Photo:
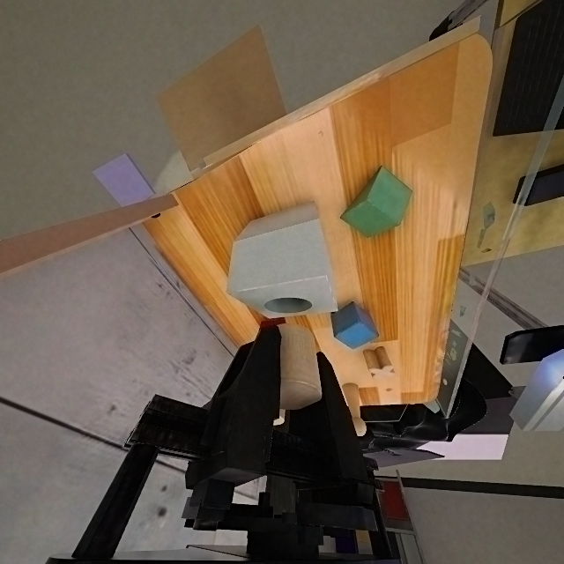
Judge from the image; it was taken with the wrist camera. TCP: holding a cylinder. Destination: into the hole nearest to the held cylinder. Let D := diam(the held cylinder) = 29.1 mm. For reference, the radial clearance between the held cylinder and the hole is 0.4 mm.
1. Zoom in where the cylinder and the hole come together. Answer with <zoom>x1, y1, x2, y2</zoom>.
<zoom>220, 240, 370, 390</zoom>
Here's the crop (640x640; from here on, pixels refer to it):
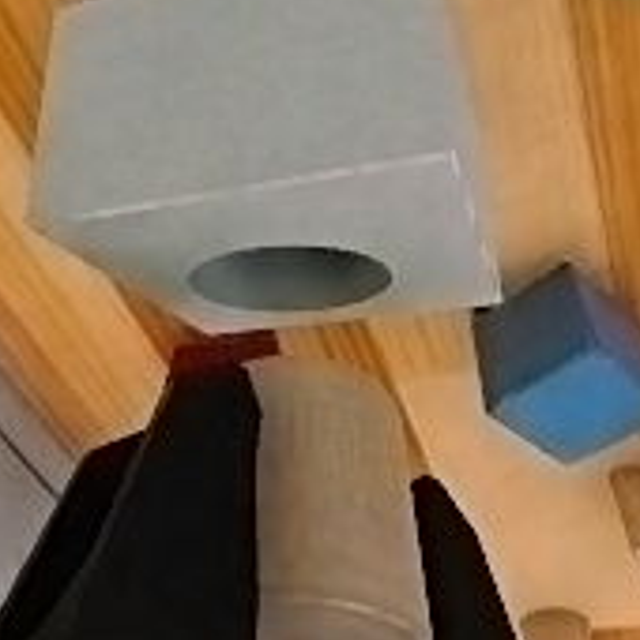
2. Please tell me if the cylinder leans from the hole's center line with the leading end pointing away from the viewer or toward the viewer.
Away
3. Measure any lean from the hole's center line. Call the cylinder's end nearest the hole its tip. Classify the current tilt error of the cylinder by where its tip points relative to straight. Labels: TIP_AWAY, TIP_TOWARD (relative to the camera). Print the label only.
TIP_AWAY
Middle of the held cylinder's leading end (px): (292, 424)
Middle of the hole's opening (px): (289, 282)
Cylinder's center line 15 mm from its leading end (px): (292, 530)
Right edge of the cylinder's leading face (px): (400, 424)
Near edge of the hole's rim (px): (289, 245)
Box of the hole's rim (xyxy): [188, 245, 392, 312]
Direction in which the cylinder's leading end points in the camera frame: [0.03, -0.58, 0.81]
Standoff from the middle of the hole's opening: 20.2 mm
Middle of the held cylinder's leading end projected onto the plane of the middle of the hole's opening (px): (289, 283)
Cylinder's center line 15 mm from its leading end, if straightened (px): (294, 547)
